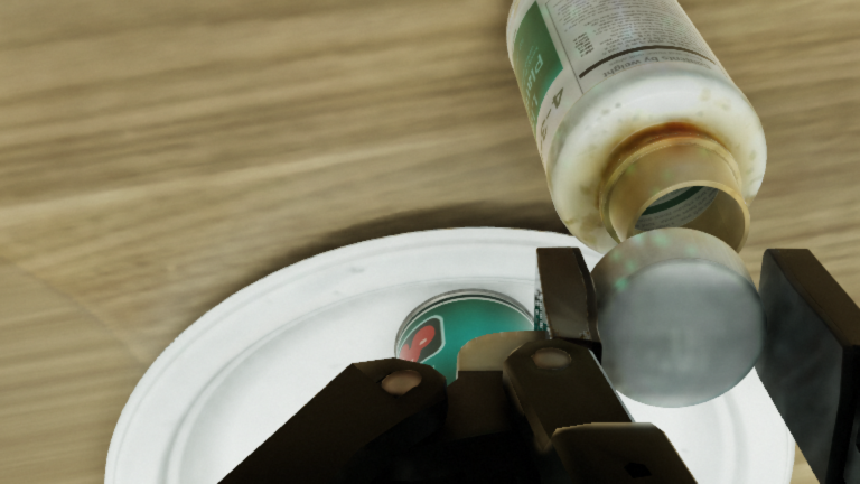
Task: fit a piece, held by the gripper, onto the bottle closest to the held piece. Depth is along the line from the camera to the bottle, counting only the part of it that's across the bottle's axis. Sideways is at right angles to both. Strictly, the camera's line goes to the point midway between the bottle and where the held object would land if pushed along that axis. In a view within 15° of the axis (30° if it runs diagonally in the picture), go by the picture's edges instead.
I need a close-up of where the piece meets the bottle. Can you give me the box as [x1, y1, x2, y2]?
[440, 124, 800, 484]
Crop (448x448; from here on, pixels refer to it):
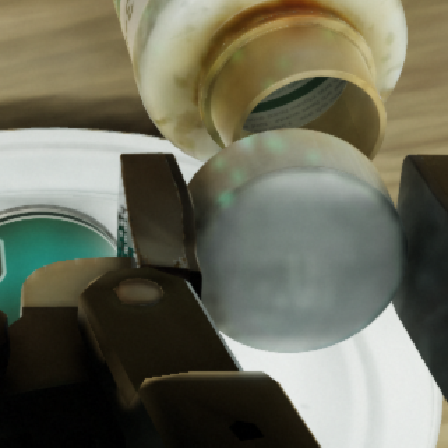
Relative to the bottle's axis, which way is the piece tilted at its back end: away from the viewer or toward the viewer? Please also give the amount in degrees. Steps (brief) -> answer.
Leading end at (280, 222)
10 mm back along its center line: (296, 261)
If it were straight, that would be at (301, 272)
The difference has a component of 10.7 px toward the viewer
At about 5.96 px/mm, that's 10.7 / 5.96 = 1.8 mm
Its back end leans asin(1.8 / 10) = 10° that way, so its leading end points away from the viewer
Answer: toward, 10°
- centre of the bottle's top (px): (309, 137)
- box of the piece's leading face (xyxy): [173, 125, 388, 312]
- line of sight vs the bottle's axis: 38°
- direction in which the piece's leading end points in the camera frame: [0.02, -0.43, 0.90]
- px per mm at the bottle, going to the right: 7.2
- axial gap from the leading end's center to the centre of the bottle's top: 18.1 mm
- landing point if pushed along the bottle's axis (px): (248, 143)
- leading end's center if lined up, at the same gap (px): (347, 215)
